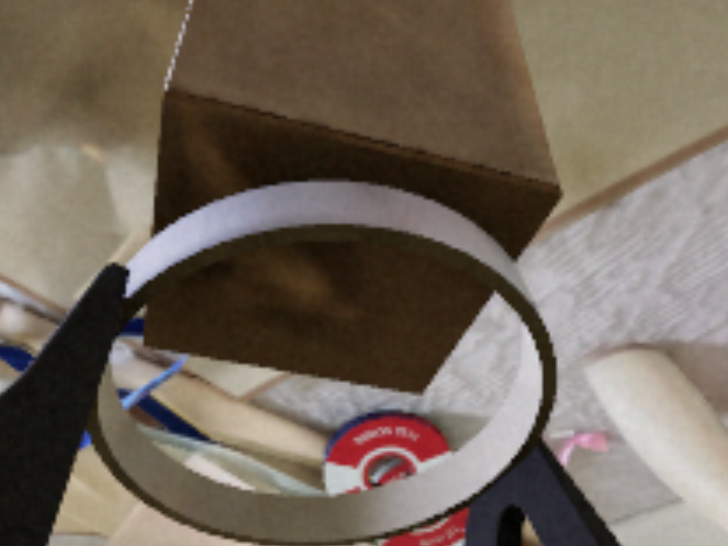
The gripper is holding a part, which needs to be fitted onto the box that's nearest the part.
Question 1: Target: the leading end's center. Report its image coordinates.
[319, 376]
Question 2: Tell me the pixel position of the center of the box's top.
[323, 282]
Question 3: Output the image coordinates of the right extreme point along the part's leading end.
[531, 373]
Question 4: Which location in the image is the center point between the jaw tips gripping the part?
[332, 373]
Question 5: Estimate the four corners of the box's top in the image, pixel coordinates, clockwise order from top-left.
[160, 94], [566, 194], [422, 396], [140, 347]
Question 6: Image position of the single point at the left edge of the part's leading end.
[98, 379]
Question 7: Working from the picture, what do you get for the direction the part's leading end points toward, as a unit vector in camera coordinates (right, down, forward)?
[-0.06, -0.68, 0.73]
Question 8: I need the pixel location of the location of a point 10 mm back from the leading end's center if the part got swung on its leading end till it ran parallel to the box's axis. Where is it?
[317, 423]
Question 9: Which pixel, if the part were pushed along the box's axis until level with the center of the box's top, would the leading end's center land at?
[322, 321]
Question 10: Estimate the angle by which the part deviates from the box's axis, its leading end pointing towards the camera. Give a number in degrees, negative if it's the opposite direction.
-11
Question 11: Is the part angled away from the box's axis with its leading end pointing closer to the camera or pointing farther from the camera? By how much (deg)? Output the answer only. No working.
11° farther
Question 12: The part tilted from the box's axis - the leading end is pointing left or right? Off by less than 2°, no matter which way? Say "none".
Left
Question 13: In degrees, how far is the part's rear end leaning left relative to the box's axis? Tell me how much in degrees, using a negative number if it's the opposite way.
-5
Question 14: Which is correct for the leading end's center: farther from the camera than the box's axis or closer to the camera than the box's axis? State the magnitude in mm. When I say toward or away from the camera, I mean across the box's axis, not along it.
11.5 mm farther
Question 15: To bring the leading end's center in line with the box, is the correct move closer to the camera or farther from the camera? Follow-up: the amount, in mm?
11.5 mm closer
